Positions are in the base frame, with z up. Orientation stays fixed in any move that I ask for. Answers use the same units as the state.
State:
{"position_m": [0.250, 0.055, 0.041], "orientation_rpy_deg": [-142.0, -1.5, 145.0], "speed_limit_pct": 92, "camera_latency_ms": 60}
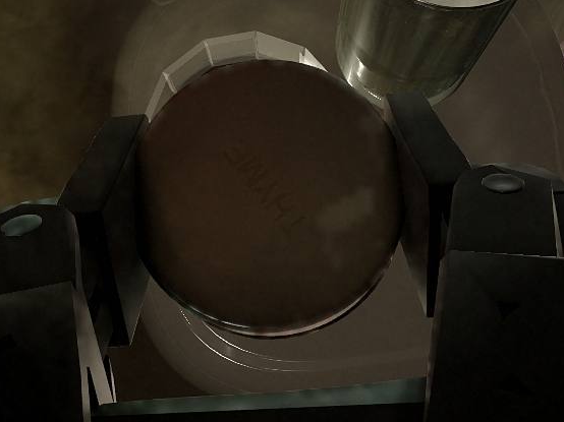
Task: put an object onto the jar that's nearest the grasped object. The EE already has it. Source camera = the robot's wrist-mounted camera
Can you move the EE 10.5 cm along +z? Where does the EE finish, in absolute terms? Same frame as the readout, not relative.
[0.250, 0.055, 0.146]
